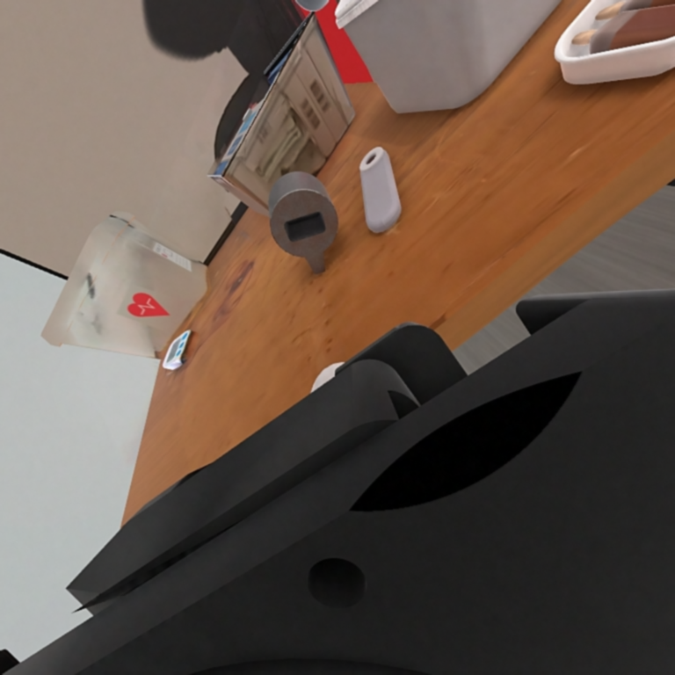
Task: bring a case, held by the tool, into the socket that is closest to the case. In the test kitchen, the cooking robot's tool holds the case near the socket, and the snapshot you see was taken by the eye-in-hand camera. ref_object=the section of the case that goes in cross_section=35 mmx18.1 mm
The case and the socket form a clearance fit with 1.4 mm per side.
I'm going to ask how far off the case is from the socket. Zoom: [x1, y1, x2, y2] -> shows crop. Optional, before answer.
[150, 160, 410, 420]
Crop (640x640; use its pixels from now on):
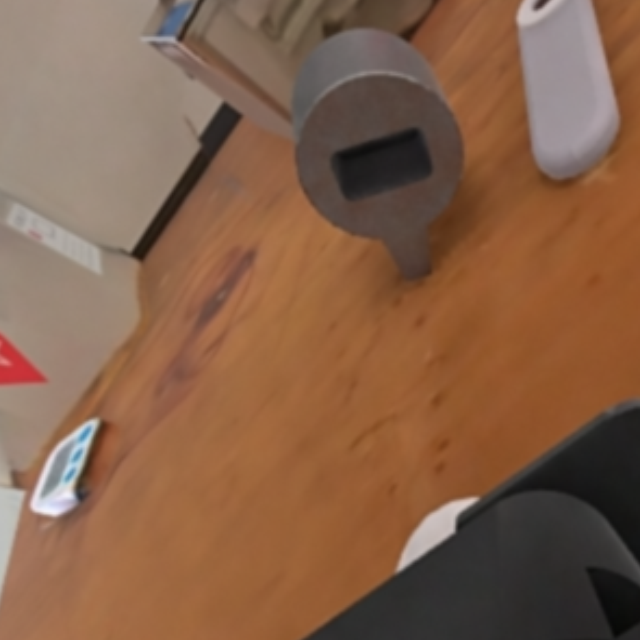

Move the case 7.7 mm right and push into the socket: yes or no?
No. Swing the case's rear end 16° left and 12° towards the camera, pivoting on its leading end. Roll it 27° counterclockwise, as seen from its rear end. Then make that move, and guide it straight in.

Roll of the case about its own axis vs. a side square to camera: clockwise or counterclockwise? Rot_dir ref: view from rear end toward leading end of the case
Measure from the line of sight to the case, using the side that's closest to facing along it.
clockwise

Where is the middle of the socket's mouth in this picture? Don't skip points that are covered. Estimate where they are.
(382, 165)

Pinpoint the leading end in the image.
(440, 514)

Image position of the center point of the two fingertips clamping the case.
(495, 603)

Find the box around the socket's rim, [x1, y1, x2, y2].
[326, 124, 435, 204]

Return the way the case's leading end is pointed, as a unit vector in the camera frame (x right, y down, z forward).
[-0.49, -0.78, 0.38]

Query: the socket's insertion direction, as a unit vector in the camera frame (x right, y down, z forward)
[-0.21, -0.78, 0.59]

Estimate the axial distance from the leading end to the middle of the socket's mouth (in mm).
155.7 mm

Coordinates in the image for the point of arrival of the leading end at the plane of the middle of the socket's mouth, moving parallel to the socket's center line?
(363, 171)
